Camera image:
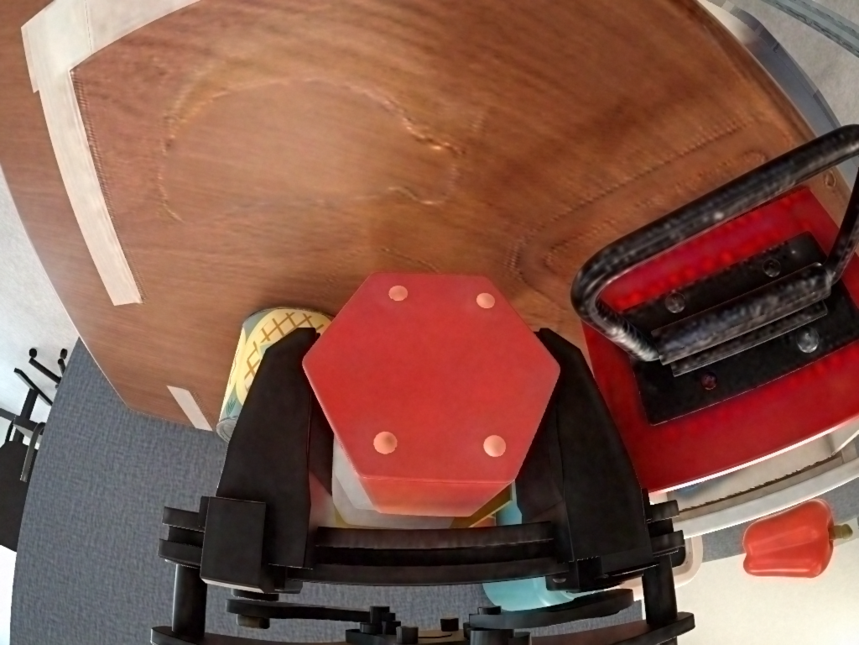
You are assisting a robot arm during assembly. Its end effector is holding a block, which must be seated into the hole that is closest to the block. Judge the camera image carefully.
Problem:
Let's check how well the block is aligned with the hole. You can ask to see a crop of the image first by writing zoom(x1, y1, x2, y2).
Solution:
zoom(150, 205, 590, 645)
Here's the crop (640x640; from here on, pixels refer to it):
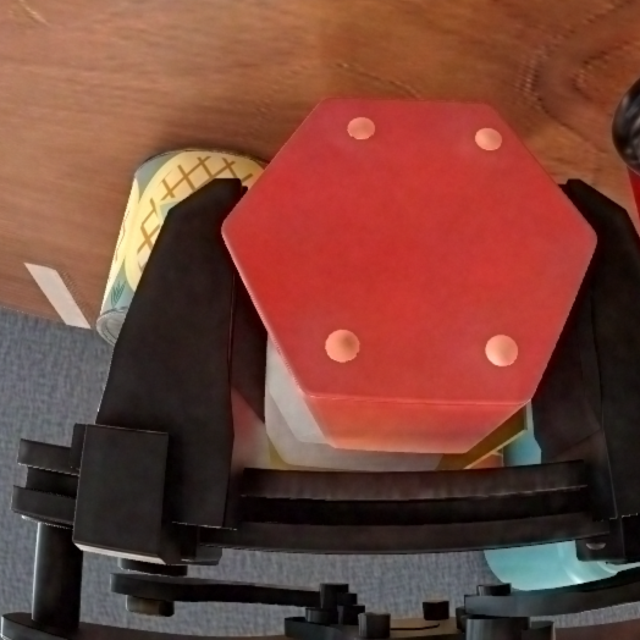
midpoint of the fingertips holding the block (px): [398, 231]
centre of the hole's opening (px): [354, 344]
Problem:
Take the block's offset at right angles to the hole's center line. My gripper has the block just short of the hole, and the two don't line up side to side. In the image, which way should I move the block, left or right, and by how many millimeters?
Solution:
Left, 9.0 mm
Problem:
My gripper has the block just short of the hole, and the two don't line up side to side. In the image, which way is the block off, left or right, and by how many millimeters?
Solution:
Right, 9.0 mm
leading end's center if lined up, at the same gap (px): [344, 340]
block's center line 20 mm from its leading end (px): [404, 299]
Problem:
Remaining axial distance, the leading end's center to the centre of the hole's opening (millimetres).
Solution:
Unclear when looking along the axis: roughly 1 to 13 mm. A side view would help.
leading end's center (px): [397, 343]
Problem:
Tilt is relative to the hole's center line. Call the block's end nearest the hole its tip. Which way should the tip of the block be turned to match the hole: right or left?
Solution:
Right
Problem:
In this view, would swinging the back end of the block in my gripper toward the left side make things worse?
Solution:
No
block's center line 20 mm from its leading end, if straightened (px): [378, 332]
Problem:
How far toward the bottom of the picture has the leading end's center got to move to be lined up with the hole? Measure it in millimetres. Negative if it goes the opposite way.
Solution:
-0.4
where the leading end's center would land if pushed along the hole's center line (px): [403, 346]
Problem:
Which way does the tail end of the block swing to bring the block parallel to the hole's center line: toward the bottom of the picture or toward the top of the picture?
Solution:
down
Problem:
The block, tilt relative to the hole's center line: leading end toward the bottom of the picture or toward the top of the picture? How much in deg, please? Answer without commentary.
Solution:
13° down
